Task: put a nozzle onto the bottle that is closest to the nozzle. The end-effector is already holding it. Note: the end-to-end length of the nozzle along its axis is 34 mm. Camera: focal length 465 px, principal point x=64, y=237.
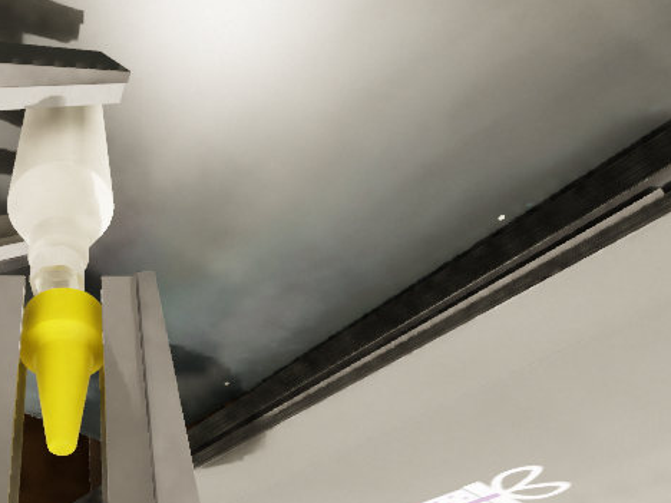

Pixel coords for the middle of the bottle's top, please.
x=57, y=285

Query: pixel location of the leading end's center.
x=63, y=317

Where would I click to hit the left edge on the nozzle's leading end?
x=22, y=316

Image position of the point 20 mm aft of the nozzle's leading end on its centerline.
x=62, y=385

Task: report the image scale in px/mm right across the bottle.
3.6

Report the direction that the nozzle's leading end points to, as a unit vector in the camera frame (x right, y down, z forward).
[0.01, -0.56, 0.83]

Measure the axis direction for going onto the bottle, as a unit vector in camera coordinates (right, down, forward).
[0.01, -0.62, 0.78]

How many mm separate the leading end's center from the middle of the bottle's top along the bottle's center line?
16.1 mm

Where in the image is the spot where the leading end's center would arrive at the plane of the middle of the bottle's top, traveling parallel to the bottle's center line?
x=64, y=272

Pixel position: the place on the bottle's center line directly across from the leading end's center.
x=55, y=330

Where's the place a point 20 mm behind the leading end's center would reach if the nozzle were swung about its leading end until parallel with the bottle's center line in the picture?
x=62, y=390

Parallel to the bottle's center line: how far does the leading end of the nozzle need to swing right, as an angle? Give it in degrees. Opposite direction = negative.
0

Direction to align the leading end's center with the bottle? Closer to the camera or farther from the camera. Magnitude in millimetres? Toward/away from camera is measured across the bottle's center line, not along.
5.1 mm farther

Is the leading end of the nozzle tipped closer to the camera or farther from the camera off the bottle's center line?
farther

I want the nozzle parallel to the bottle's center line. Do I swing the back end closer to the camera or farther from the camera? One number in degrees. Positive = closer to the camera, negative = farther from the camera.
-4

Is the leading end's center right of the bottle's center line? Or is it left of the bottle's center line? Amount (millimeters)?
2.0 mm right

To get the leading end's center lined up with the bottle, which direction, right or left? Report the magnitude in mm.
2.0 mm left
